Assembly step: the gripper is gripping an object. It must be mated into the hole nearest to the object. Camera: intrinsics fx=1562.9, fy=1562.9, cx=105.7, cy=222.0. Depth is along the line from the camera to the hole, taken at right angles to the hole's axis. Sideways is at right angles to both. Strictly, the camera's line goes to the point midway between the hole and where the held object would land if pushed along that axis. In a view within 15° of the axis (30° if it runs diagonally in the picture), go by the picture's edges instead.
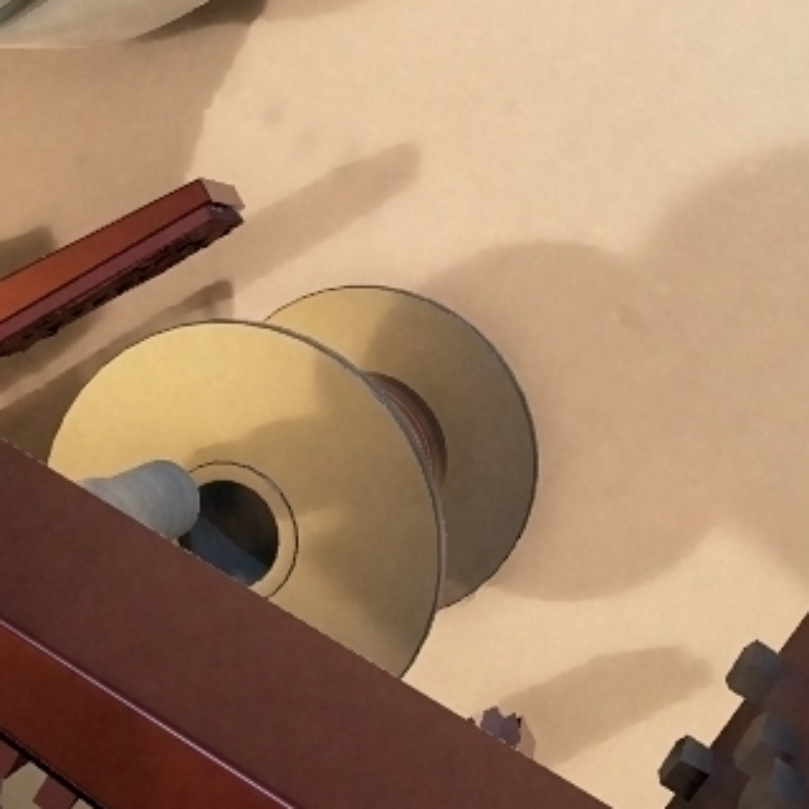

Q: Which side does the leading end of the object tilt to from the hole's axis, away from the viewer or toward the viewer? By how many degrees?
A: 0°

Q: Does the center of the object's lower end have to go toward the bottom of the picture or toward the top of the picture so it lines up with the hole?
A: Down

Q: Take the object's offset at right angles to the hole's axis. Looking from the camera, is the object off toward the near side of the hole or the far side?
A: Far side

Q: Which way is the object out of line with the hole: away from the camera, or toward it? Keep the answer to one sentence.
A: It is out of line away from the camera.

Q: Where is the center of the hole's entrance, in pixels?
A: (227, 534)

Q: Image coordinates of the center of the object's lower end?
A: (166, 497)

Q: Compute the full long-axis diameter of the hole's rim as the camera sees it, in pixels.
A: 109 px

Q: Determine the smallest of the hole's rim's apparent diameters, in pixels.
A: 96 px

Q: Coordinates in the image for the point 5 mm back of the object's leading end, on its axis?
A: (150, 505)

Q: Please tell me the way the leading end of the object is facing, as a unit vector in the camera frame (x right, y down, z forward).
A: [0.44, -0.03, 0.90]

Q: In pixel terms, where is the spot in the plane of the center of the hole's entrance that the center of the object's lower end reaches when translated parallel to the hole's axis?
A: (188, 486)
